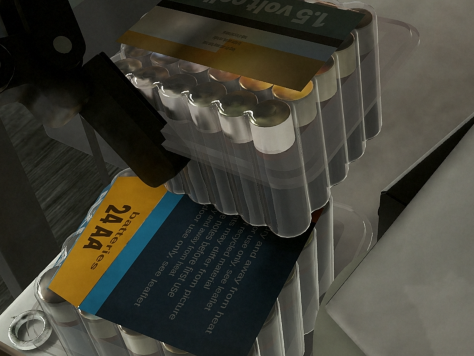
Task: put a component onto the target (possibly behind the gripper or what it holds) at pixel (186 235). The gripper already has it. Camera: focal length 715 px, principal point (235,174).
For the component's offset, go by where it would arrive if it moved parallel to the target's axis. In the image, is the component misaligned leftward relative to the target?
No

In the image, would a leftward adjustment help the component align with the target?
Yes

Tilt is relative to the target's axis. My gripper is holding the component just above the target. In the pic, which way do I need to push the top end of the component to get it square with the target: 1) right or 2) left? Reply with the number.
1

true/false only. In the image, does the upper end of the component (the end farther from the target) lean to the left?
true

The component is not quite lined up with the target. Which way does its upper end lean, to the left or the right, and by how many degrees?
To the left, 4°

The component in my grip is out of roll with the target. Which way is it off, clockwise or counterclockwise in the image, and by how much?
Clockwise, by 9°.

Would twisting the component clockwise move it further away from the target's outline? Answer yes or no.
Yes

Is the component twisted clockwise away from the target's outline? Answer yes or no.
Yes

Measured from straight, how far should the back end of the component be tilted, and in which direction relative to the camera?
3°, toward the camera

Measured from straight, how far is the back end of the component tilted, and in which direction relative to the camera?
3°, away from the camera

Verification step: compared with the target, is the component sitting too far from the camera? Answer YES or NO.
YES

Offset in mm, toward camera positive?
-17.8 mm

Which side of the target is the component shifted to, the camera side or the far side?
The far side, 17.8 mm.
